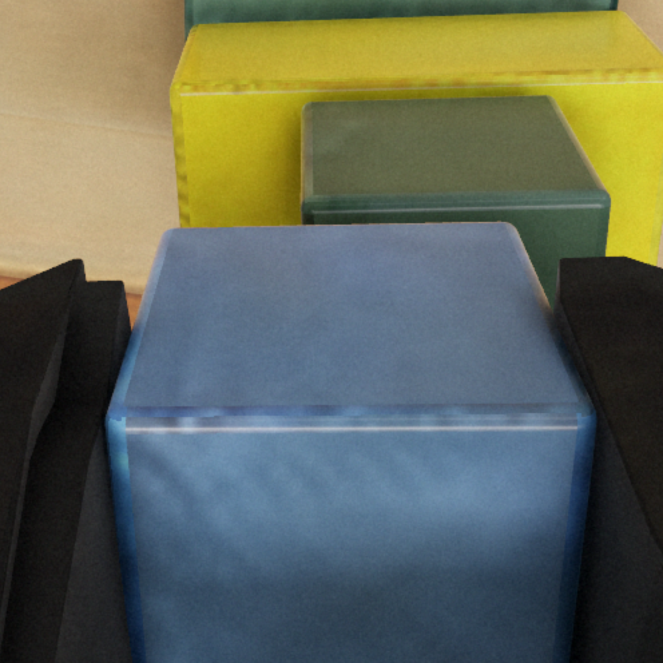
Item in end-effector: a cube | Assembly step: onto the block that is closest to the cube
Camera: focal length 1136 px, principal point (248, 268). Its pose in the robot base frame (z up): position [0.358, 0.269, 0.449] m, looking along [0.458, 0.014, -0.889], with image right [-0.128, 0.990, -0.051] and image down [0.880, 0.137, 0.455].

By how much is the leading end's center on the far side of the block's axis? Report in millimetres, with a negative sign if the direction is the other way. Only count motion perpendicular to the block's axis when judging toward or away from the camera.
-5.8

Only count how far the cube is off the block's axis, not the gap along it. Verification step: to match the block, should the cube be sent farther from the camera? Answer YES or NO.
YES

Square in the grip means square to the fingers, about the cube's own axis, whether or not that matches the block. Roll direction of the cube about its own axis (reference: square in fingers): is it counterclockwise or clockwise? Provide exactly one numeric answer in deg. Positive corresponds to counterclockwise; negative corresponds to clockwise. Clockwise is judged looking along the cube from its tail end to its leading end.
-1.6

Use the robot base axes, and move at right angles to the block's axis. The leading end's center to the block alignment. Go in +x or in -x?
+x

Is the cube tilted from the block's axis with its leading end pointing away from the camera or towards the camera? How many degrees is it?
2.6 degrees away

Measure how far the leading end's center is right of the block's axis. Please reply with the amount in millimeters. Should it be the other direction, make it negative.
-10.9

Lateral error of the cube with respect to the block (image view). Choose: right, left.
Left

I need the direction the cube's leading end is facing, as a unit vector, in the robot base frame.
[0.05, 0.00, -1.00]

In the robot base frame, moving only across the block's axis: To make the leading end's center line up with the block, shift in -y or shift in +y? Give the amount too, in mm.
12.1 mm +y

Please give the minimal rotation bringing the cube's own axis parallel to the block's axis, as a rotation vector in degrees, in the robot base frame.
[0, 3, 0]

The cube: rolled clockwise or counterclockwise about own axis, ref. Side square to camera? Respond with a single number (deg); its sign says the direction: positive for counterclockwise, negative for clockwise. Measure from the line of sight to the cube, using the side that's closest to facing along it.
-2.8
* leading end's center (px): (336, 372)
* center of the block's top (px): (451, 333)
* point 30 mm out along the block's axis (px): (493, 533)
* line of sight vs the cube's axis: 29.7 degrees
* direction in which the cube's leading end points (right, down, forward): [0.04, -0.41, 0.91]
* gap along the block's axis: 14.1 mm
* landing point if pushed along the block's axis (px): (334, 295)
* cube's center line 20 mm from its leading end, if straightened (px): (341, 522)
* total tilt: 2.7 degrees
